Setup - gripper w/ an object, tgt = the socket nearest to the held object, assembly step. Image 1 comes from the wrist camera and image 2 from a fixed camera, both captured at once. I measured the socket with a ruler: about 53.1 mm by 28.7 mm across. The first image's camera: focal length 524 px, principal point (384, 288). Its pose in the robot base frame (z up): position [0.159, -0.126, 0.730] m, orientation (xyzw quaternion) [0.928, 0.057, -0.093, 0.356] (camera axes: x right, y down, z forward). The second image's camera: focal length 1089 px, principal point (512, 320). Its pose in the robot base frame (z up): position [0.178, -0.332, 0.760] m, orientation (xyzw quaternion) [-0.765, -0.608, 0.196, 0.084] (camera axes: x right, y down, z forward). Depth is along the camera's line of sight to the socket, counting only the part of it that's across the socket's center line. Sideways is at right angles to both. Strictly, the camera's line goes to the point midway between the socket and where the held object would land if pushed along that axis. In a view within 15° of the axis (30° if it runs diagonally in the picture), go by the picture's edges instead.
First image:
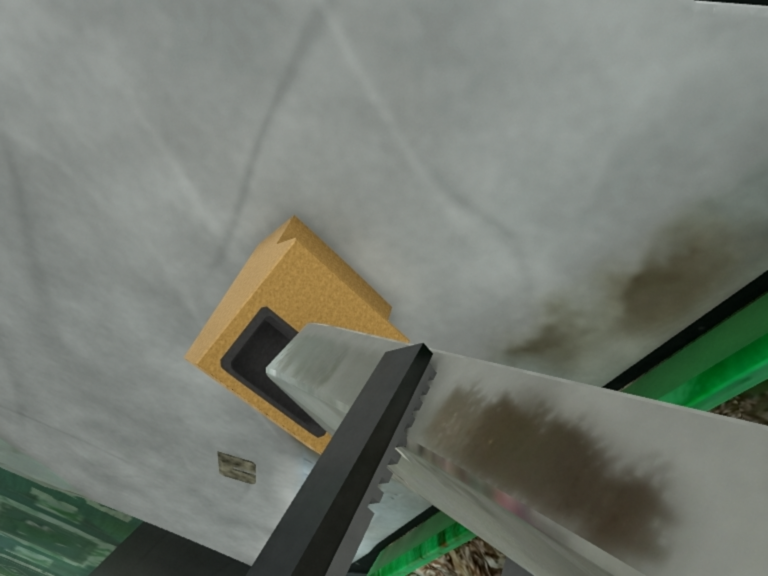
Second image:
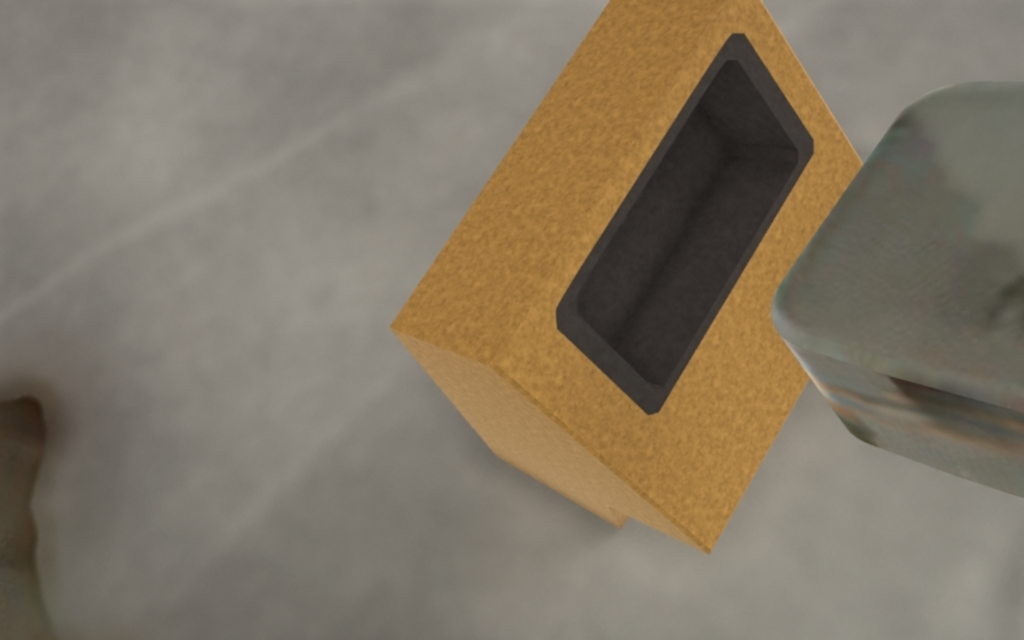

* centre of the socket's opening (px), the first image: (293, 374)
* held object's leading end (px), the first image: (322, 383)
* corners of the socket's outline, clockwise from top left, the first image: (268, 313), (351, 380), (316, 431), (227, 366)
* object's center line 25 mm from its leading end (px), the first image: (347, 396)
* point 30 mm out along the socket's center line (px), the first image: (318, 381)
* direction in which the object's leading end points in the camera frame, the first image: [-0.46, -0.02, 0.89]
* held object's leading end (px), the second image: (868, 254)
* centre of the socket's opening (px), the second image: (694, 225)
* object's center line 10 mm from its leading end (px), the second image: (927, 262)
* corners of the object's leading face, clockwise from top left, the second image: (902, 95), (964, 212), (834, 410), (757, 302)
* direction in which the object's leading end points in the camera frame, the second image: [-0.57, -0.16, 0.81]
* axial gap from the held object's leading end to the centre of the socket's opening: 34.8 mm
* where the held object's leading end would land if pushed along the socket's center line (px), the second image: (694, 223)
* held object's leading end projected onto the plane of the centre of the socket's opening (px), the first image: (292, 374)
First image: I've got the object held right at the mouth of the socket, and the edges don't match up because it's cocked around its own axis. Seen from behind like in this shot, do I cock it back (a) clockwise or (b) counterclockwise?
b
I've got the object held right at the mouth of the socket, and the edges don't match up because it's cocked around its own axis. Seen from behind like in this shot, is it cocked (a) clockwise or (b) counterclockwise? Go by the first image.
a
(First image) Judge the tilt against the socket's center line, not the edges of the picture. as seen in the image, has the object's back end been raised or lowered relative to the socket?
it's been lowered.
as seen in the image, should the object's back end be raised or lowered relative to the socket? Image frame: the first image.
it should be raised.
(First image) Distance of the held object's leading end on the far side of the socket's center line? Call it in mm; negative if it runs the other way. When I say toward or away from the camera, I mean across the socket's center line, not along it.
-0.2
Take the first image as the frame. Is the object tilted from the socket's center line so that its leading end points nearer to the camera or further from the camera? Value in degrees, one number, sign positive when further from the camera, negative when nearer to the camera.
1
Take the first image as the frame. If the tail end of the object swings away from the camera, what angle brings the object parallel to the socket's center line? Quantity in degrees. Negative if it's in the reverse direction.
1
